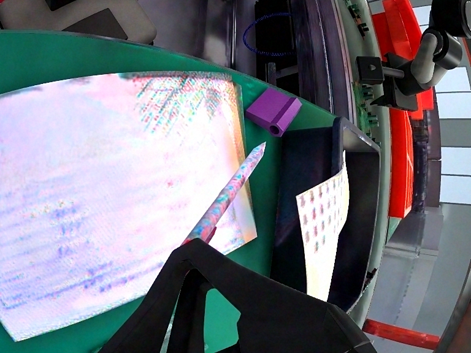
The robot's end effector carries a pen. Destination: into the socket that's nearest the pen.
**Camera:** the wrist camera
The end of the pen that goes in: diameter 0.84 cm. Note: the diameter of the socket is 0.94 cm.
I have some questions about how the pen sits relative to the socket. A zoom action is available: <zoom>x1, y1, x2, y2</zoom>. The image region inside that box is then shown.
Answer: <zoom>240, 80, 340, 180</zoom>
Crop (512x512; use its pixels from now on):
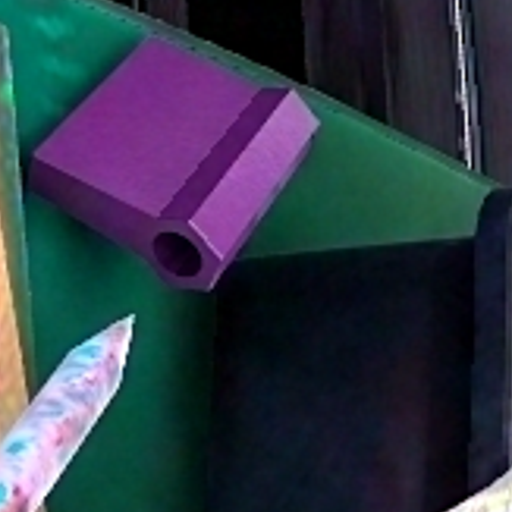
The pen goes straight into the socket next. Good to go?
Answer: No. Tilt the pen's back end 16 degrees to the far side, pivoting on its leading end. Move the pen 6.9 mm to the far side. Then push it straight in.
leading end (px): (132, 316)
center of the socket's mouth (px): (177, 254)
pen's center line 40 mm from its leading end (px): (24, 469)
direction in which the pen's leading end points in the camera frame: [0.44, -0.59, 0.67]
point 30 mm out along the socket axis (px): (88, 371)
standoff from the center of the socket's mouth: 21.8 mm
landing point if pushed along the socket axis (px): (195, 233)
